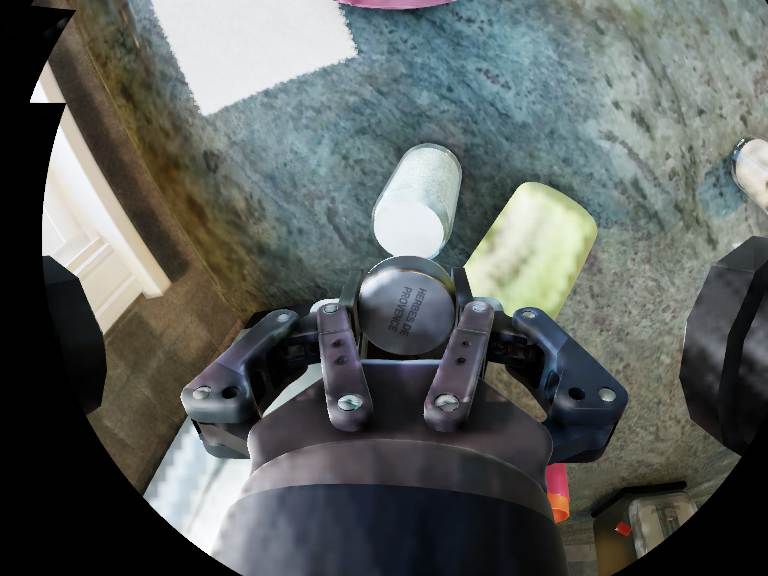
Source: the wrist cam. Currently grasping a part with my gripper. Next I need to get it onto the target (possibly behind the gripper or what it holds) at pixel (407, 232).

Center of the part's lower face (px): (407, 298)
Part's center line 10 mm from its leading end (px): (406, 310)
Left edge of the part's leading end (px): (361, 285)
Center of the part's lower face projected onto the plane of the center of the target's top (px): (420, 257)
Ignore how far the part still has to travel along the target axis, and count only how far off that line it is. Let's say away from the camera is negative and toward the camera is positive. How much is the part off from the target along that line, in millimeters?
-12.7 mm
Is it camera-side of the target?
No.
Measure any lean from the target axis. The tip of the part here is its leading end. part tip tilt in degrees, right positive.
-5
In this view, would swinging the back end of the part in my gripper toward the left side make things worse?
No
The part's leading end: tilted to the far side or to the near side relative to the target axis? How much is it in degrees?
14° to the far side
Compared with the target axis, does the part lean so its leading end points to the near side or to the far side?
Far side
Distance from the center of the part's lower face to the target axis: 16.3 mm
